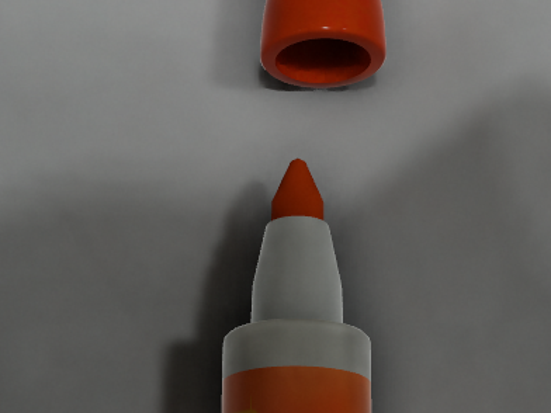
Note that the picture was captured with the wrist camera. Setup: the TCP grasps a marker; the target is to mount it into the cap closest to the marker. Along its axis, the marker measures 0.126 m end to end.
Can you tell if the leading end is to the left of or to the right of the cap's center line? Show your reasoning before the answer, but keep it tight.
Leading end at [297, 158], cap at [322, 61]
Gap along the axis ≈ 11.9 mm
Pushed straight in, it lands at [298, 61]
Its miss has a component of 24.0 px to the left
Scale that way ≈ 8.55 px/mm
Offset = 24.0 / 8.55 = 2.8 mm
So: Left
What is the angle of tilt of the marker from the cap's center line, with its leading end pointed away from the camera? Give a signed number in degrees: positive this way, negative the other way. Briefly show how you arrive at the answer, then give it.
If it were straight, the marker would be seen about 68° from end-on
It's seen about 65° from end-on
Its back end leans 68 - 65 = 3° nearer to the camera, so its leading end points further from the camera
So: 3
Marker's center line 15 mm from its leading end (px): [297, 281]
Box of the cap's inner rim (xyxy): [275, 38, 370, 82]
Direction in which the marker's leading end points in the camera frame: [0.02, -0.98, 0.22]
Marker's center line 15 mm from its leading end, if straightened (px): [296, 283]
